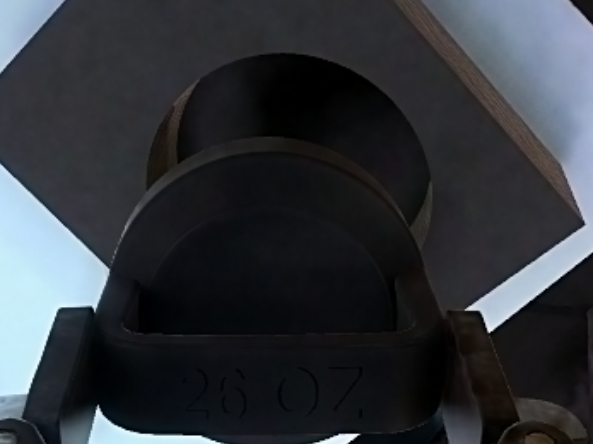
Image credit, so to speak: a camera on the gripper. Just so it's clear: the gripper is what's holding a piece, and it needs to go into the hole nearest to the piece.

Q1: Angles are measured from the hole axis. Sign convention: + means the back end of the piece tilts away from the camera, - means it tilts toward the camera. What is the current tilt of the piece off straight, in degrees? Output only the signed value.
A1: -8.0
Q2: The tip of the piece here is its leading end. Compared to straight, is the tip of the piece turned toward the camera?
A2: No
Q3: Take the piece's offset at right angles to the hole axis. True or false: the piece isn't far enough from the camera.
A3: False
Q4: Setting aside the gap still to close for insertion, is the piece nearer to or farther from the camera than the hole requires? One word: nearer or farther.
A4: farther
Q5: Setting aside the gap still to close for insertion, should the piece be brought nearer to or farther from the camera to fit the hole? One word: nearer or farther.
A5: nearer
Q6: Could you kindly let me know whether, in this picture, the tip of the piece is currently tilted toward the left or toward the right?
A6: The tip is tilted toward the left.
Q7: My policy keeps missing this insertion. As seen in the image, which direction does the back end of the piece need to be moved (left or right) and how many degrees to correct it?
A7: Left, 7.6 degrees
